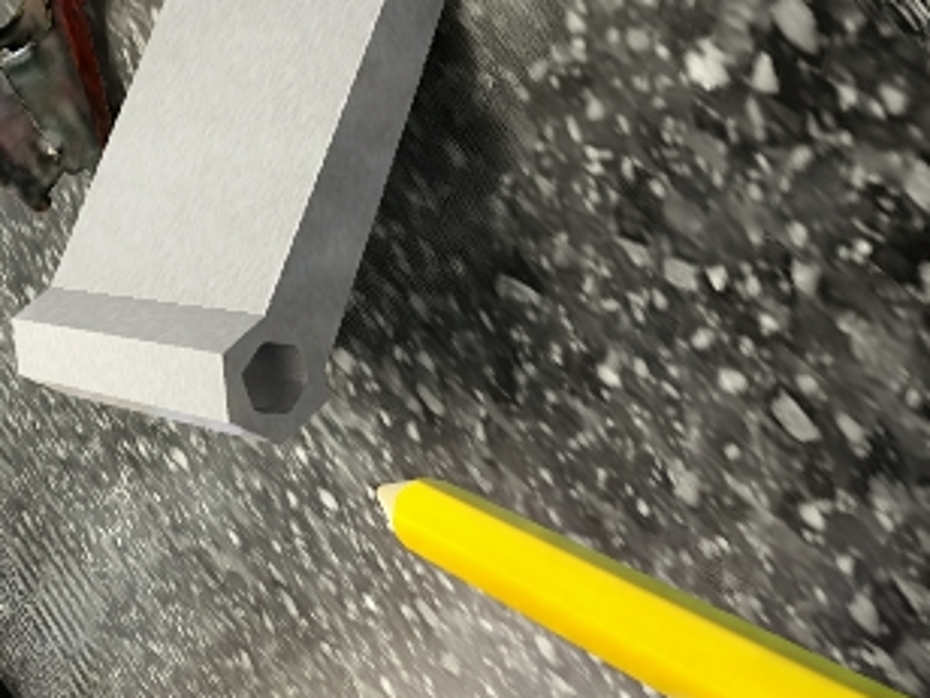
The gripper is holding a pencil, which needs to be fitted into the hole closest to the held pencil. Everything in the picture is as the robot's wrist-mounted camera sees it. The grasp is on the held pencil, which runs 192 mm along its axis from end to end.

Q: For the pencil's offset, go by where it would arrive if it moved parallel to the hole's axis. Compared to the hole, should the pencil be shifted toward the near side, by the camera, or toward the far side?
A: Toward the far side, 1.0 mm.
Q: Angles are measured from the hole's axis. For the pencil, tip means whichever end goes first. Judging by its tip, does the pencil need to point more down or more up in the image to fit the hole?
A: down
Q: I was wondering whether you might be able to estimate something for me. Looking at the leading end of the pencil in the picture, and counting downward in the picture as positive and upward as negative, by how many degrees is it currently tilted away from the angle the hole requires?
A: -4.9°
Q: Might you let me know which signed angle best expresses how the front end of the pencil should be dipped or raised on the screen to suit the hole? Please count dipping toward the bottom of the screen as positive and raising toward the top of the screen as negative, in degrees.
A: +4.9°
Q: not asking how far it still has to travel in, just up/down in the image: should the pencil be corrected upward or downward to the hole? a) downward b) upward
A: b
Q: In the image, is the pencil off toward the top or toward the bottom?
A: Bottom
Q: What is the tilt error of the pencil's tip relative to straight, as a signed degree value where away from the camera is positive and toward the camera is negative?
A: +11.5°
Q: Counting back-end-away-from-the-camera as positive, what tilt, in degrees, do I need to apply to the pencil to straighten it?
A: 11.5 degrees
